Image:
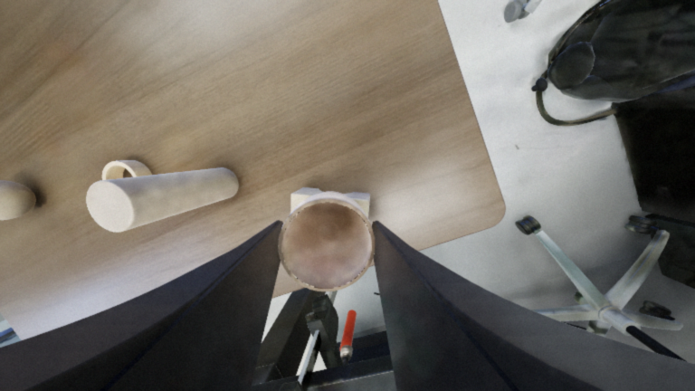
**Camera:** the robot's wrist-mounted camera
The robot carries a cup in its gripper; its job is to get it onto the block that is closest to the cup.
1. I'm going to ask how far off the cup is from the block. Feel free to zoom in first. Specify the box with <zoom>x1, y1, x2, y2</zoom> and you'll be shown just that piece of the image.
<zoom>250, 140, 390, 280</zoom>
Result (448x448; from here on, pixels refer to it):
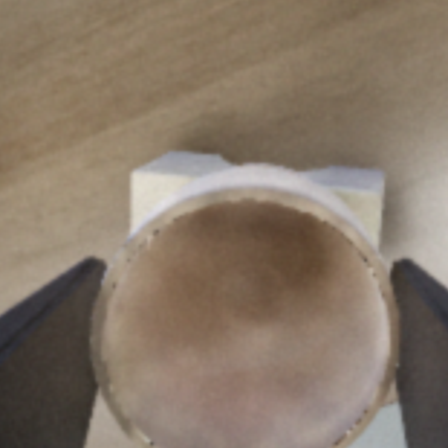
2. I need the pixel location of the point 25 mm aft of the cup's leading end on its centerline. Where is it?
(254, 281)
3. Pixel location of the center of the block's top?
(250, 240)
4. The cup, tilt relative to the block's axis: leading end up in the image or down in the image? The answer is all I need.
down
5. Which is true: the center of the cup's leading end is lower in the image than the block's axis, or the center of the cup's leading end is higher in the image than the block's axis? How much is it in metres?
lower, 0.0008 m
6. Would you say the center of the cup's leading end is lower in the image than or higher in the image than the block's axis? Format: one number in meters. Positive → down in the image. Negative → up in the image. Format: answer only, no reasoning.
+0.0008
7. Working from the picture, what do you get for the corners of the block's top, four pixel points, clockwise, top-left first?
(130, 169), (382, 193), (372, 312), (129, 284)
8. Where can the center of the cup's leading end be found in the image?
(257, 251)
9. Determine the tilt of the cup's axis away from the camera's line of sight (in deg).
13.5°
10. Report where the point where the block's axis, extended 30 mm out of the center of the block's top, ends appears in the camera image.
(216, 286)
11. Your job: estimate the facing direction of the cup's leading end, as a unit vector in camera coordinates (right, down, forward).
[-0.05, -0.12, 0.99]
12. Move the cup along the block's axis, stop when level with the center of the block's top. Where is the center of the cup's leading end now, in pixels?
(262, 244)
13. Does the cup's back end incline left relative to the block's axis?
no
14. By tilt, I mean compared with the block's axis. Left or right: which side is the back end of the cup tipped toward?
Right
